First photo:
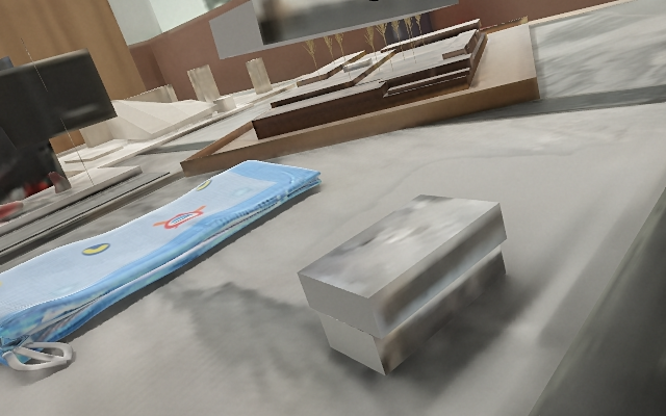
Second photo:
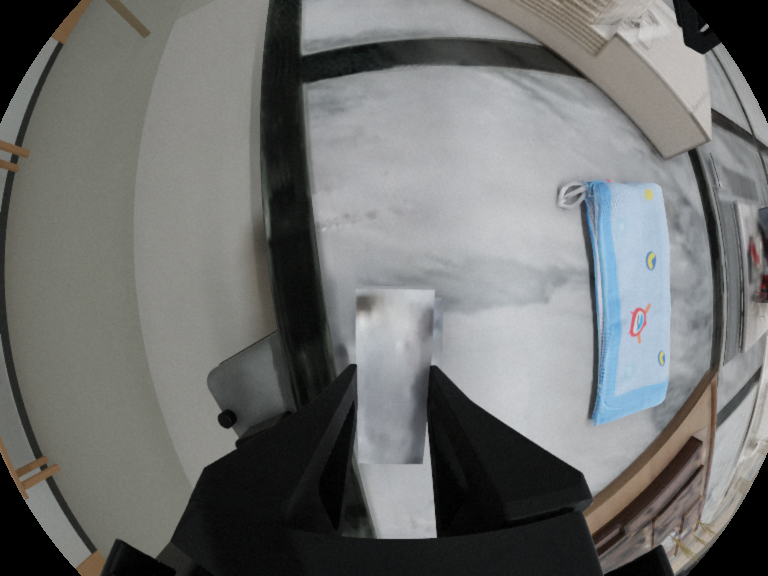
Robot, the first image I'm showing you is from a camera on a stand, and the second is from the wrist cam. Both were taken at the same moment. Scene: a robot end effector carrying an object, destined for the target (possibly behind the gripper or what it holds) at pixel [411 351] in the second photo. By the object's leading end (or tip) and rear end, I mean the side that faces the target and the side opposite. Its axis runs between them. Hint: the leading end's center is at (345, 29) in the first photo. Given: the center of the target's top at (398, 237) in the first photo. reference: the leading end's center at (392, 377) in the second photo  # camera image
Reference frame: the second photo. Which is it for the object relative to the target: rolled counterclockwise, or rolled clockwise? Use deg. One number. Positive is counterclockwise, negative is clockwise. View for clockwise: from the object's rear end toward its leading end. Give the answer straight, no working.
-1
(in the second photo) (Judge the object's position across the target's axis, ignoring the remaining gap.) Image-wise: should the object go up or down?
Down
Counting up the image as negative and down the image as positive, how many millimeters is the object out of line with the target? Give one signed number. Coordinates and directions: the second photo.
-9.0 mm
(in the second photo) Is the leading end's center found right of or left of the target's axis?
left
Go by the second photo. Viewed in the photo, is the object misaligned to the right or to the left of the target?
Left
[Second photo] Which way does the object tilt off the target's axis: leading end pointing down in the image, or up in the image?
up
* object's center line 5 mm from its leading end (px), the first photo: (342, 14)
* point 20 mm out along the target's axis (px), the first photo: (386, 193)
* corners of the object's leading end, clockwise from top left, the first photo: (219, 59), (263, 45), (458, 3), (401, 19)
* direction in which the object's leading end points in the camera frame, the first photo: [0.23, 0.93, 0.29]
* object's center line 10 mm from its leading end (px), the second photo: (392, 387)
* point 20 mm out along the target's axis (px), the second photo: (414, 359)
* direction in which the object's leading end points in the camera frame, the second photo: [0.02, -0.10, 0.99]
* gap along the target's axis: 8.46 cm
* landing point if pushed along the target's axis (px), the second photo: (391, 339)
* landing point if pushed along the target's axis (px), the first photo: (409, 253)
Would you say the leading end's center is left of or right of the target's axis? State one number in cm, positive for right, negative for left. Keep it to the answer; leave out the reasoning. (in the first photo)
0.22
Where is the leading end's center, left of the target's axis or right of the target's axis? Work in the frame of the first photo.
right
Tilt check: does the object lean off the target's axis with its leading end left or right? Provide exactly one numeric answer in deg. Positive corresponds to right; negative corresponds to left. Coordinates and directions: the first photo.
-4
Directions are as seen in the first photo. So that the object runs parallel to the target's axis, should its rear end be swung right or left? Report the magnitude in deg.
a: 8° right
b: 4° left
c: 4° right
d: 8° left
b
